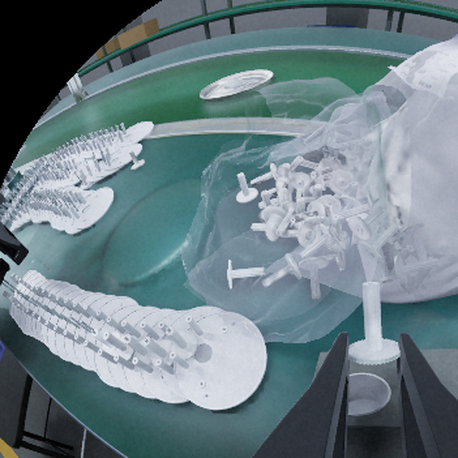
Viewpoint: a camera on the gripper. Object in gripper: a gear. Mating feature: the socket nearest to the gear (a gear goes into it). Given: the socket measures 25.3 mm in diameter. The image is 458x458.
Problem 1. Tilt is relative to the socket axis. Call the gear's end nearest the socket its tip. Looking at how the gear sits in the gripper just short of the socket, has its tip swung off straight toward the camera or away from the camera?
Its tip has swung 11° toward the camera.
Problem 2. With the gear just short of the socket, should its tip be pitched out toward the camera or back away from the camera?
Back away from the camera
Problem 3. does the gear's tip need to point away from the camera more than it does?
yes
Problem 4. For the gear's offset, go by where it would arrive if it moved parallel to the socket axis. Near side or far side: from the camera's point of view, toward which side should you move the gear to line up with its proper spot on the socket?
Far side
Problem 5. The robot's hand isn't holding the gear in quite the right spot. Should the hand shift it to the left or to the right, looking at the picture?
It should shift it to the left.
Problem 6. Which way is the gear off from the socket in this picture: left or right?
right
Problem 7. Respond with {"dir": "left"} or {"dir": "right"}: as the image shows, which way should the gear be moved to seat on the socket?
{"dir": "left"}
